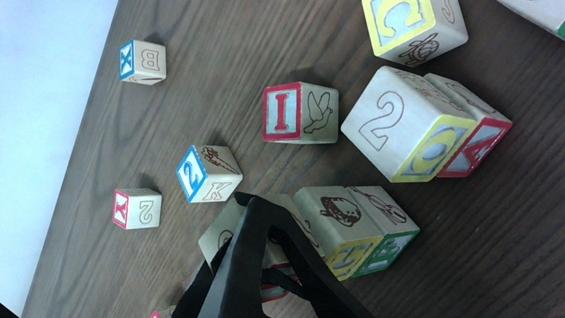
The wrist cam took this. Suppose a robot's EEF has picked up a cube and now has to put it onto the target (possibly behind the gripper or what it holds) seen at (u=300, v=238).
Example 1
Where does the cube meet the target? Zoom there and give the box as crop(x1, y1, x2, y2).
crop(190, 108, 400, 318)
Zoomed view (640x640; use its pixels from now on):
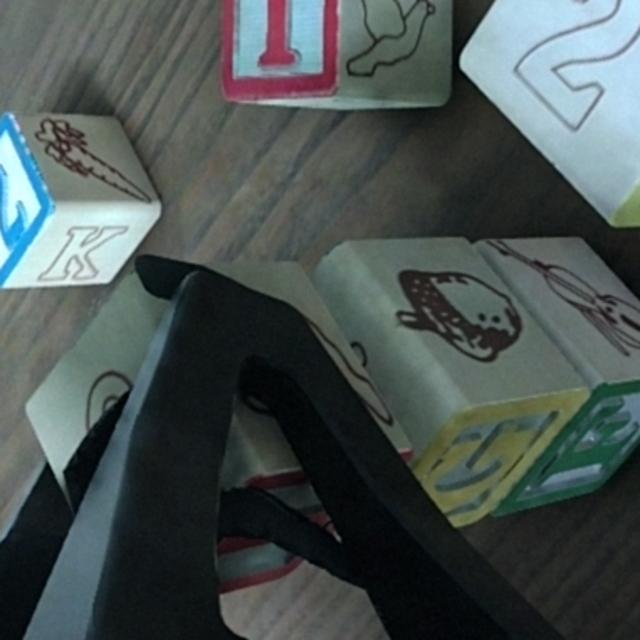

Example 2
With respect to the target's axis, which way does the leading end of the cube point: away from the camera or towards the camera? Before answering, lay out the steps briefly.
If it were straight, the cube would be seen about 47° from end-on
It's seen about 43° from end-on
Its rear end leans 47 - 43 = 4° towards the camera, so its leading end points away from the camera
=> Away

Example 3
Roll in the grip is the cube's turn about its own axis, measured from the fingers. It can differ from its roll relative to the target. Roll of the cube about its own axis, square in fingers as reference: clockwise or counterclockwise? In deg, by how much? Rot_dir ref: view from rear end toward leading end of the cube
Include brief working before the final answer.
Across its leading end, its midline runs from [244, 329] to [352, 516]
Square in the fingers, that would run from [245, 328] to [352, 517]
So it's rolled about 1° counterclockwise
=> Counterclockwise, 1 deg

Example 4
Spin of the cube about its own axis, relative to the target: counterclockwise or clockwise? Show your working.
Across its leading end, its midline runs from [244, 329] to [352, 516]
Matched to the target, that would run from [239, 335] to [358, 510]
So it's rolled about 5° clockwise
=> Clockwise

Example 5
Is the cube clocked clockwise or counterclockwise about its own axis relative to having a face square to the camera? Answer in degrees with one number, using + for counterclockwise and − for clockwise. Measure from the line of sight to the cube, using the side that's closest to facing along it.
30

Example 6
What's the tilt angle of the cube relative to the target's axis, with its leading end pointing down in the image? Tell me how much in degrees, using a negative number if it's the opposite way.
1

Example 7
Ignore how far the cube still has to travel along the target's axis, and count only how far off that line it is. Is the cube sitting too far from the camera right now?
Yes

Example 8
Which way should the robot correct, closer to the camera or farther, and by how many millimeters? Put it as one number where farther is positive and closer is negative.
-1.7 mm
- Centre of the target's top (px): [337, 397]
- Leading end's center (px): [296, 419]
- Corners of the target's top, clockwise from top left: [331, 241], [460, 414], [344, 557], [234, 383]
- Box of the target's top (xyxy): [234, 241, 460, 557]
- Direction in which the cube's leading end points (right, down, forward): [0.68, 0.05, 0.73]
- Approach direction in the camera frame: [0.73, 0.02, 0.69]
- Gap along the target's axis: 6.6 mm
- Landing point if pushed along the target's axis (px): [331, 413]
